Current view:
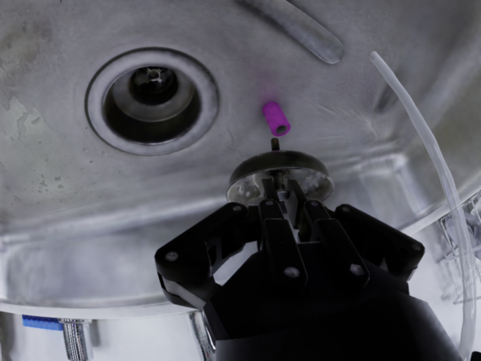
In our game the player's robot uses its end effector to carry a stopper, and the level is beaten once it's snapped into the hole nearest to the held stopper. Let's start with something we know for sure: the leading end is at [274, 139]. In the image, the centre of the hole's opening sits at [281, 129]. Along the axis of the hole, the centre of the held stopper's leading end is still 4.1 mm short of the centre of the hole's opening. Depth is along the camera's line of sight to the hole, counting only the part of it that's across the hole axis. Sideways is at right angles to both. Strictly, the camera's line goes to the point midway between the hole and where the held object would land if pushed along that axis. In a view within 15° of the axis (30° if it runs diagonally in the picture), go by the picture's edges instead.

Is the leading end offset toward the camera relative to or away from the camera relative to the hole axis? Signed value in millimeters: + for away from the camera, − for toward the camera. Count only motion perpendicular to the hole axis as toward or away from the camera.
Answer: 3
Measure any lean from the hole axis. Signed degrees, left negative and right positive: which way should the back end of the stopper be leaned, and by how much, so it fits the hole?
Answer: +14°
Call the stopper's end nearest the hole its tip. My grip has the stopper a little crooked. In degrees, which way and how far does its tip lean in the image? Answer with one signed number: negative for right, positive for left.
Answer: -14°
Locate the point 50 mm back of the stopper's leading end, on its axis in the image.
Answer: [280, 193]
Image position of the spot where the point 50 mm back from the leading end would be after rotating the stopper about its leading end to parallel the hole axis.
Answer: [296, 190]
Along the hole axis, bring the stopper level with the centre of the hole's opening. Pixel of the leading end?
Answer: [273, 136]
